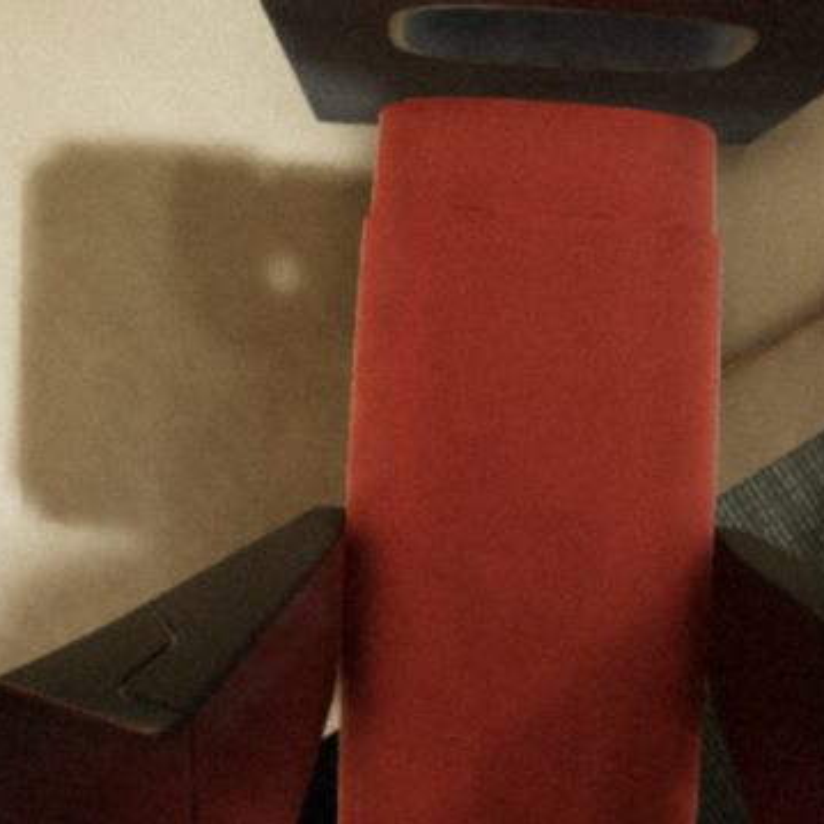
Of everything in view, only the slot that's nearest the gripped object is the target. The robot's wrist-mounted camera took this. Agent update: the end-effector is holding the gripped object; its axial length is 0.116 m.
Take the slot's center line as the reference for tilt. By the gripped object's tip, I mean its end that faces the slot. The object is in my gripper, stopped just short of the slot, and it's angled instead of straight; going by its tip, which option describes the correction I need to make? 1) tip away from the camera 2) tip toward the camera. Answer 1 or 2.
2

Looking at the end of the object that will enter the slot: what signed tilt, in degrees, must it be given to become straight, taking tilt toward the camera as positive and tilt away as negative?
13°

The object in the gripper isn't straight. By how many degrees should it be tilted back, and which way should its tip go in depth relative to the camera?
13°, tip toward the camera

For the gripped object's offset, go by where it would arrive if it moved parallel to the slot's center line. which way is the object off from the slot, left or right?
left

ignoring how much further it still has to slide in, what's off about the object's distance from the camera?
it's too close

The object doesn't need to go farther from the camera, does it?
Yes, it does.

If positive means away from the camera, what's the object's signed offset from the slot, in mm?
-6.1 mm
